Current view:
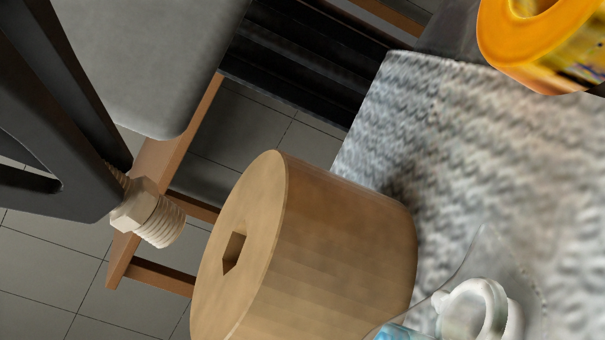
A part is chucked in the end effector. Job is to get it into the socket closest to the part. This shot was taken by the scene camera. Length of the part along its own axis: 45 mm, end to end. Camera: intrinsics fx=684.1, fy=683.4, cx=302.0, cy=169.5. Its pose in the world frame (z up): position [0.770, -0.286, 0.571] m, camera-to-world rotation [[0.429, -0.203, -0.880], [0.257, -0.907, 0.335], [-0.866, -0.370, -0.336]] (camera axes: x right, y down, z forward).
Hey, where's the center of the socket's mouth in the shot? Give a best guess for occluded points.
(234, 247)
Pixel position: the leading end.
(171, 229)
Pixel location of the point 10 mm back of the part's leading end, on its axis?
(145, 211)
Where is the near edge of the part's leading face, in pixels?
(180, 234)
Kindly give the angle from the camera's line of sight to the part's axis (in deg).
65
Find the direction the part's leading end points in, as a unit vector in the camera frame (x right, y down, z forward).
[0.66, 0.56, 0.50]
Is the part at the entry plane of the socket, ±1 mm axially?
No
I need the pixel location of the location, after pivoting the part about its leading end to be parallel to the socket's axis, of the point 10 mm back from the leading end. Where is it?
(139, 217)
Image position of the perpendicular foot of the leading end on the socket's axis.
(177, 226)
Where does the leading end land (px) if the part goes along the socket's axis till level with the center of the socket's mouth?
(227, 249)
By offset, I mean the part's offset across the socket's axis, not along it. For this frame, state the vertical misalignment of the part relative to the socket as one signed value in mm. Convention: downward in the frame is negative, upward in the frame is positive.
-1.4 mm
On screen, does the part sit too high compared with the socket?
No
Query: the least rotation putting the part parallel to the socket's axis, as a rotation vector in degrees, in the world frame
[10, -16, 0]
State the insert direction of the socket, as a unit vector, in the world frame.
[0.00, 0.00, -1.00]
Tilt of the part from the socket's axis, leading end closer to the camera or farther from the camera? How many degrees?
14° farther
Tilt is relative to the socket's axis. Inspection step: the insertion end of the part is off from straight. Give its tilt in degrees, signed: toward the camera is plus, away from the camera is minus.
-14°
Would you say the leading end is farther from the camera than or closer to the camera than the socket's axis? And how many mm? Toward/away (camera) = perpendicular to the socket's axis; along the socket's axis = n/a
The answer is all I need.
6.1 mm farther
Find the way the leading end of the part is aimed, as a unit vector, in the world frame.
[-0.28, -0.17, -0.95]
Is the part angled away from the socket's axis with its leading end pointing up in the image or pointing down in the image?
Down
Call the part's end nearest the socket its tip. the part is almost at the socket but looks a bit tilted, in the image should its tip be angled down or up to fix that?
its tip should be angled up.
